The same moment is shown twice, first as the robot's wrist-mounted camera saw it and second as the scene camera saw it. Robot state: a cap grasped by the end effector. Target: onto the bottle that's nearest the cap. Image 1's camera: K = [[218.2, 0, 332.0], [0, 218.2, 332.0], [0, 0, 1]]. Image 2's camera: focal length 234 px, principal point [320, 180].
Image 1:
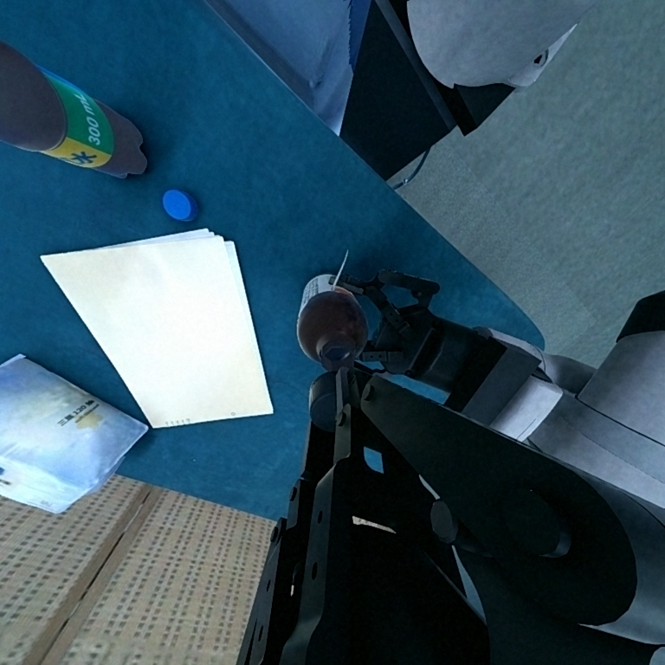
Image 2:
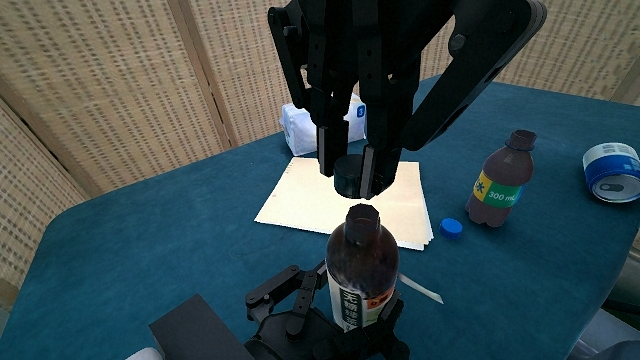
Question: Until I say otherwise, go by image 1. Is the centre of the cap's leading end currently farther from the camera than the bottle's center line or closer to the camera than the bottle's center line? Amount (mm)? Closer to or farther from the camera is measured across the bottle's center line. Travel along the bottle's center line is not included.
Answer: farther, 7.4 mm
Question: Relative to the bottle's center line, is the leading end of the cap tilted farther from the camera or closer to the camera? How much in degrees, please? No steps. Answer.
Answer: farther, 1°
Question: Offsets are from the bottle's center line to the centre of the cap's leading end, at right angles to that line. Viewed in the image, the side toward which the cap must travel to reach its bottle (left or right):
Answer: Right
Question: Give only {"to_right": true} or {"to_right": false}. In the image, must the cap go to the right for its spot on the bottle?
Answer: {"to_right": true}
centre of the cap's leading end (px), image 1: [334, 391]
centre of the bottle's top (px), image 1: [338, 360]
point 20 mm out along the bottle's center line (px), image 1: [341, 377]
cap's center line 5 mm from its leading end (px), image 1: [334, 396]
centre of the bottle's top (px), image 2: [363, 214]
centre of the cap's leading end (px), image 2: [354, 185]
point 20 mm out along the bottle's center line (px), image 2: [364, 194]
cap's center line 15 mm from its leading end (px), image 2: [355, 168]
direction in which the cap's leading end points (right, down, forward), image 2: [0.06, 0.79, 0.61]
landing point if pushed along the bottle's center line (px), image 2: [354, 207]
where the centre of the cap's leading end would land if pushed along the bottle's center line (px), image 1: [331, 370]
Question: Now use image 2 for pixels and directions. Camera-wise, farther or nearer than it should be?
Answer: Farther
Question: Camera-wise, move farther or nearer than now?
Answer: Nearer
